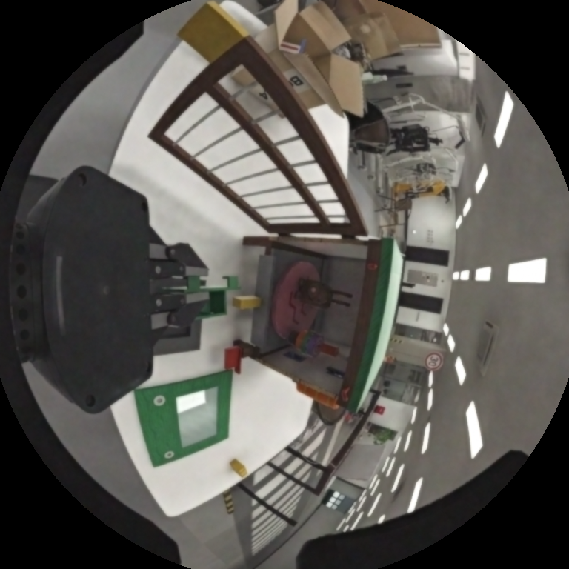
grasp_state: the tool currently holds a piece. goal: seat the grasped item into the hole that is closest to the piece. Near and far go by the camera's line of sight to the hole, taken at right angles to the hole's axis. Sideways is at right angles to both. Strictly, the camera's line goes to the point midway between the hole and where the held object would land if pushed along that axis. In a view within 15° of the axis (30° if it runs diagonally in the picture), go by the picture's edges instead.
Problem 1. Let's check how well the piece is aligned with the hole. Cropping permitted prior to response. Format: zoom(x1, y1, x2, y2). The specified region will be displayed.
zoom(60, 200, 230, 370)
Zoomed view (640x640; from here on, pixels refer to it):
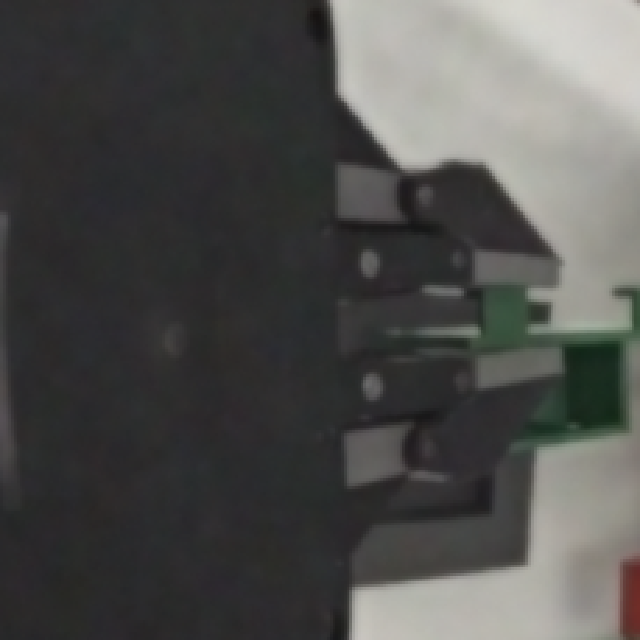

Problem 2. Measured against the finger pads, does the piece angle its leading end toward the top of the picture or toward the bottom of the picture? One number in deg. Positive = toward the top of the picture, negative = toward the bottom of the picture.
0

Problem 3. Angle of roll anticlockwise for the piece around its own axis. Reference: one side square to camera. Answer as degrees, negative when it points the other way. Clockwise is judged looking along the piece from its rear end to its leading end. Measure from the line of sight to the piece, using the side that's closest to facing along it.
11

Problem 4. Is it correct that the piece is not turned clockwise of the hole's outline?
Yes

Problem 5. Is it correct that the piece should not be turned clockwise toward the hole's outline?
No

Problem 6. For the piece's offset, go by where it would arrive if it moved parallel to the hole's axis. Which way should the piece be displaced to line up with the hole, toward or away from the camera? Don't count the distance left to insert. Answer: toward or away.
toward

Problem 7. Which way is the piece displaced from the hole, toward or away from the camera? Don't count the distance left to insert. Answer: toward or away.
away

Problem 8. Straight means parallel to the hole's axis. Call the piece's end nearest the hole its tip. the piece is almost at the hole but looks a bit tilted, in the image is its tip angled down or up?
its tip is angled down.

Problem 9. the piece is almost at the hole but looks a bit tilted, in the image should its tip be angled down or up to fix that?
its tip should be angled up.

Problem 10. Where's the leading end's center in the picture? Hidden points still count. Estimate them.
(479,382)

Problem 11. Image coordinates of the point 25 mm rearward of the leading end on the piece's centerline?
(525,388)

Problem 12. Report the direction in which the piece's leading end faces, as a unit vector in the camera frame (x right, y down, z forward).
[-0.83, 0.00, 0.55]

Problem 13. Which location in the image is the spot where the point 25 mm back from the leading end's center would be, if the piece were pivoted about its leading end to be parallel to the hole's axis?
(519,403)

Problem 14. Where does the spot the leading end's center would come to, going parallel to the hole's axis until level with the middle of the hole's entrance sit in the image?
(462,373)
